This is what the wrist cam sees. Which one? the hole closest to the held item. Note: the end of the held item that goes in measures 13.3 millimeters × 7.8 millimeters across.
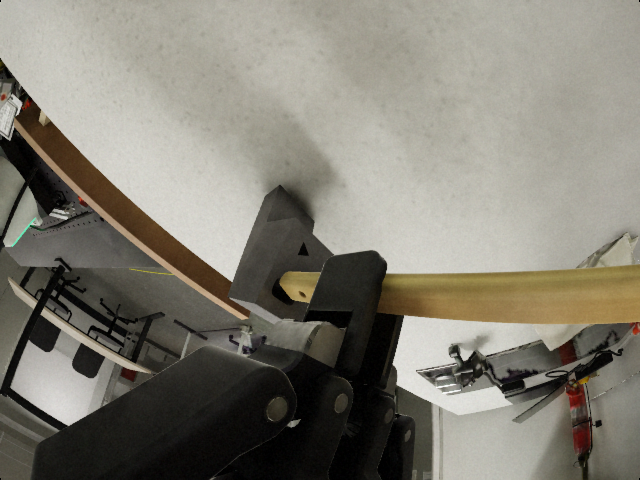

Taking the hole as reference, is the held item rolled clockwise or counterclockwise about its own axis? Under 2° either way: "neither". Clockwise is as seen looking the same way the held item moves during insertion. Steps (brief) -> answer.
Across its leading end, its midline runs from (283, 291) to (293, 279)
Matched to the hole, that would run from (284, 292) to (291, 278)
So it's rolled about 17° clockwise
=> clockwise
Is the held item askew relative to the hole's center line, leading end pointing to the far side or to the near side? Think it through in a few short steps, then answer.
If it were straight, the held item would be seen about 41° from end-on
It's seen about 37° from end-on
Its rear end leans 41 - 37 = 4° to the near side, so its leading end points to the far side
=> far side
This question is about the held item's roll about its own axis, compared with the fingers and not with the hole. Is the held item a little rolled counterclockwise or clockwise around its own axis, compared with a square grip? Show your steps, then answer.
Across its leading end, its midline runs from (283, 291) to (293, 279)
Square in the fingers, that would run from (284, 292) to (291, 278)
So it's rolled about 14° clockwise
=> clockwise
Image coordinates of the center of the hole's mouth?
(284, 292)
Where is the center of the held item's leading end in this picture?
(288, 285)
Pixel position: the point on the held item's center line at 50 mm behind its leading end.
(384, 293)
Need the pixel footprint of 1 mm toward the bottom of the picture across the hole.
2.2
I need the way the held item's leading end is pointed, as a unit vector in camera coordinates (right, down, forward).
[-0.69, 0.06, 0.72]
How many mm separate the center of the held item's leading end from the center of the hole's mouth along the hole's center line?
1.9 mm
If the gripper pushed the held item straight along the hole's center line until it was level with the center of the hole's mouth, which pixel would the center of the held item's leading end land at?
(285, 285)
